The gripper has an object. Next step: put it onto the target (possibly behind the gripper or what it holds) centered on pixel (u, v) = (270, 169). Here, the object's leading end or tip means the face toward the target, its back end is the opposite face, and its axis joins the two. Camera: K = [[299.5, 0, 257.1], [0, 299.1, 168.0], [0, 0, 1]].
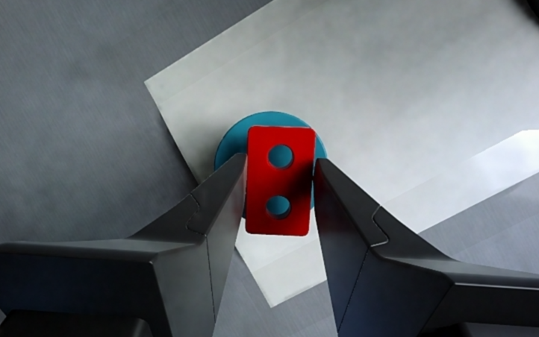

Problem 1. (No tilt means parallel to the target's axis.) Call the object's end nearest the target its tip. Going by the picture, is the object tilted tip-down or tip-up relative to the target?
tip-up
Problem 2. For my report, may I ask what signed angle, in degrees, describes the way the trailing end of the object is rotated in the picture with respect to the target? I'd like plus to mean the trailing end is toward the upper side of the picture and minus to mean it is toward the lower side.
-5.6°
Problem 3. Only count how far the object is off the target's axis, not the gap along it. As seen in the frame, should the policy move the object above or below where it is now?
Above
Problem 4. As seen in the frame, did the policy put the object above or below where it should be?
Below
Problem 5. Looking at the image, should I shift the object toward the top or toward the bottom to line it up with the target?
Shift it toward the top of the image.
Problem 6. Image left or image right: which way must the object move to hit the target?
Image left
